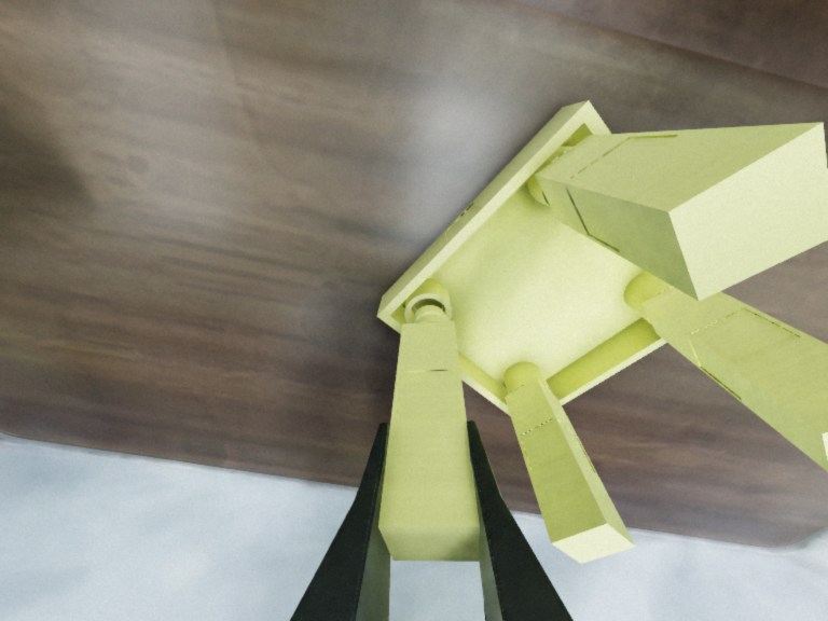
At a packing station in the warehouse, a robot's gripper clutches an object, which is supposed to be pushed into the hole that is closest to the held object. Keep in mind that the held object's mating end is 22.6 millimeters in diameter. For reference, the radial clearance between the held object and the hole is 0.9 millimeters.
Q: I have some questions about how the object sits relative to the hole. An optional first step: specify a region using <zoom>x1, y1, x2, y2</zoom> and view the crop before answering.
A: <zoom>340, 260, 500, 420</zoom>
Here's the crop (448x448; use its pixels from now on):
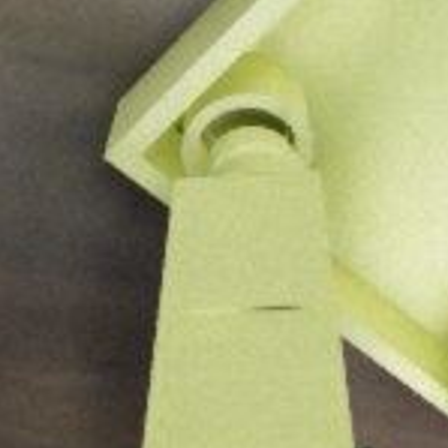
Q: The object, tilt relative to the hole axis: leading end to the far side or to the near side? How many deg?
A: 5° to the near side
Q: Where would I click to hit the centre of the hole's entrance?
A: (247, 152)
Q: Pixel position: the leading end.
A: (251, 160)
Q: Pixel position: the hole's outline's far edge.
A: (248, 195)
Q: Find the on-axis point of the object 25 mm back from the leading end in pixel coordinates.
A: (251, 229)
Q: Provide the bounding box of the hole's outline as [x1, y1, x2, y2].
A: [196, 107, 298, 195]
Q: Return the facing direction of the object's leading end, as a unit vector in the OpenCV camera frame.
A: [0.04, -0.57, 0.82]
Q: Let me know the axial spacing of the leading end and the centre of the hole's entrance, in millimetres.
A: 4.0
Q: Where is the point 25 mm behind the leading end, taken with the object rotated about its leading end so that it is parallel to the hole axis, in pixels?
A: (253, 220)
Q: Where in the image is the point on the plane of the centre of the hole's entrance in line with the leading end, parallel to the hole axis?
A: (250, 151)
